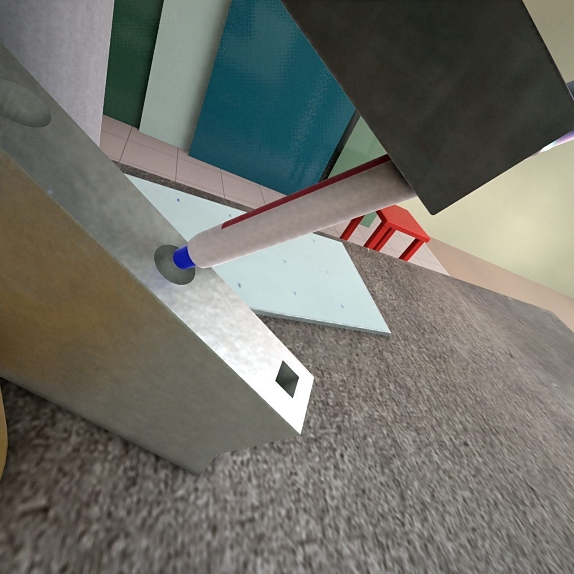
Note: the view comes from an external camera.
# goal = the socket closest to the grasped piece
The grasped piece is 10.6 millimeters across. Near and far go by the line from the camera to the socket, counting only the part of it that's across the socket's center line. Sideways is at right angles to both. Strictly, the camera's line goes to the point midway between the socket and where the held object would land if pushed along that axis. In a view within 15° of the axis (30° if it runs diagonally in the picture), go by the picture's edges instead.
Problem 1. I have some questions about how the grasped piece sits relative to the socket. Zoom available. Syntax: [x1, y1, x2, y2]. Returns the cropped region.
[110, 150, 300, 340]
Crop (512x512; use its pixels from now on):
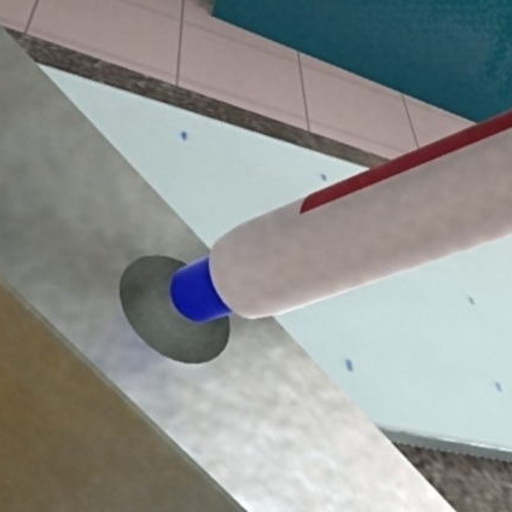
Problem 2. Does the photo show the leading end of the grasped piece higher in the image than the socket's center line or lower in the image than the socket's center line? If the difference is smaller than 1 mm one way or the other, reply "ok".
ok
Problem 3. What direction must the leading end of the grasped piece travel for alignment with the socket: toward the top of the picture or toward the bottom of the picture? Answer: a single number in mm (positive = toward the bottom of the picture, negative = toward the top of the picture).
0.2
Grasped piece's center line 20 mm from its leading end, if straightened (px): [297, 206]
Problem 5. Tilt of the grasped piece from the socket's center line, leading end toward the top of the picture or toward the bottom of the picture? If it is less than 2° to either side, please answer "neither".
Up
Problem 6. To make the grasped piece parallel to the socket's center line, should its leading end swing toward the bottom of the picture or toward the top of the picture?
Down
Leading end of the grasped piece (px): [189, 296]
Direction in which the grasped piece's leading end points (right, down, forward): [-0.86, 0.23, 0.46]
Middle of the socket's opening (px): [177, 308]
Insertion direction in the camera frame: [-0.74, 0.42, 0.52]
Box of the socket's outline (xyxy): [119, 255, 229, 363]
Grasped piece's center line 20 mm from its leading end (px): [322, 245]
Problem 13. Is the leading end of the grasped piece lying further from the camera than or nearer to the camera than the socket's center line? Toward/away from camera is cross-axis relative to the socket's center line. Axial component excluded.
Further
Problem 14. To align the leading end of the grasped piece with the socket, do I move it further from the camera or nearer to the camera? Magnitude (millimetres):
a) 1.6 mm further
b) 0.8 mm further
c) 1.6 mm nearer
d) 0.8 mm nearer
c
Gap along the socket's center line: 1.1 mm
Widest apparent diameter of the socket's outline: 128 px
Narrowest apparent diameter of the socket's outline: 89 px
